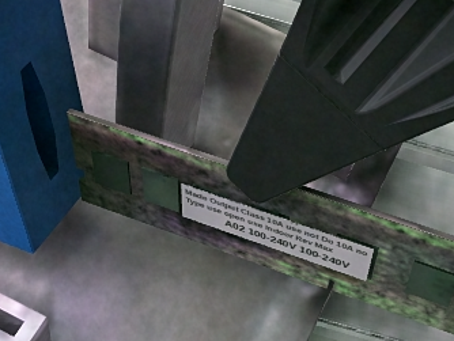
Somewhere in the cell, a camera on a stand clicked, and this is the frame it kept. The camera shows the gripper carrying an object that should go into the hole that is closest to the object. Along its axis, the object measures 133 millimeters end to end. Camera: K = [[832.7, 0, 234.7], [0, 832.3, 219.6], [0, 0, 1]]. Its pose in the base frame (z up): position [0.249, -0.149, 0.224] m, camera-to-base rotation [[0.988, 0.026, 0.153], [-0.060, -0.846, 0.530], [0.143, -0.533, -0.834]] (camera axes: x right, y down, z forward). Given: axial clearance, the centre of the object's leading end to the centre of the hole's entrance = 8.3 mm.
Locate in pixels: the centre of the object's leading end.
[76, 156]

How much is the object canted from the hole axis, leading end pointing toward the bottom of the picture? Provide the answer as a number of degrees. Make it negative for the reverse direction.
-1

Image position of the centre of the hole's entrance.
[41, 123]

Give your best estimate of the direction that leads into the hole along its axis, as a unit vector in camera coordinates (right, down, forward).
[-0.90, -0.30, 0.31]

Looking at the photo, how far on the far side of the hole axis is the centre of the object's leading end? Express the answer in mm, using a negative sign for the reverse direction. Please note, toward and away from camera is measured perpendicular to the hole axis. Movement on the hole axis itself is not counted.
+6.7

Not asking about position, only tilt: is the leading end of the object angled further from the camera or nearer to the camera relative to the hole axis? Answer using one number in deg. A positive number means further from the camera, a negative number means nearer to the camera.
-4

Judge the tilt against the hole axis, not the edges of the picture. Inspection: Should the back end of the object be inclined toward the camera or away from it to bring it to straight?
The back end should be inclined 4° toward the camera.

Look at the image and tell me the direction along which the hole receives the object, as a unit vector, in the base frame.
[-0.85, 0.48, -0.23]

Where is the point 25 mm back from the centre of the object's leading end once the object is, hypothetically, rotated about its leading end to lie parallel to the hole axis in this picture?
[161, 185]

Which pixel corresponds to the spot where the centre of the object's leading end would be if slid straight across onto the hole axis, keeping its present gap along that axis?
[69, 132]

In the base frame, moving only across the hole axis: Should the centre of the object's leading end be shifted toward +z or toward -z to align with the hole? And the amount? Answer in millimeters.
8.3 mm +z

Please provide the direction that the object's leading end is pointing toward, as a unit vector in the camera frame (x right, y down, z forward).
[-0.92, -0.32, 0.24]

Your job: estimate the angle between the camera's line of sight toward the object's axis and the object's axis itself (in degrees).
64
